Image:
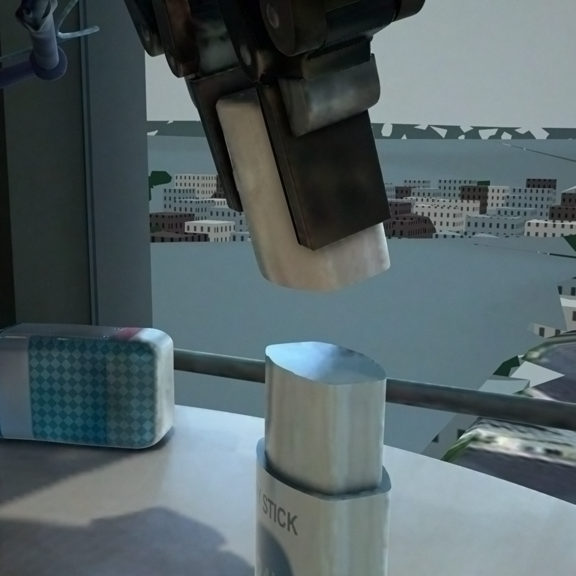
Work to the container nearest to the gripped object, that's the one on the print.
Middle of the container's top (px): (322, 359)
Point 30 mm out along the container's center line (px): (325, 241)
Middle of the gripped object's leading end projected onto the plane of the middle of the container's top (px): (318, 350)
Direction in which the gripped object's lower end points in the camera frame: [0.23, 0.91, 0.36]
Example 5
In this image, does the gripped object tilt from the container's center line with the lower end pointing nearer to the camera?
No
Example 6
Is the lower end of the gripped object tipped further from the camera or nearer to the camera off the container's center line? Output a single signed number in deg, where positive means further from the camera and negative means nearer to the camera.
13
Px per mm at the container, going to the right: 4.0
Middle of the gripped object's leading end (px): (321, 262)
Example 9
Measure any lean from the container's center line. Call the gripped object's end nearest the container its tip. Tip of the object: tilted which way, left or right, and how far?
14° to the right
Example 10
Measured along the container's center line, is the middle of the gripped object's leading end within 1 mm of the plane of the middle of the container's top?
No
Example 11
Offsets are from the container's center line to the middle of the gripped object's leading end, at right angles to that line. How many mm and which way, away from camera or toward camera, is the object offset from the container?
9 mm away from the camera.
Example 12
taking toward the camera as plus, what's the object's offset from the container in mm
-9 mm
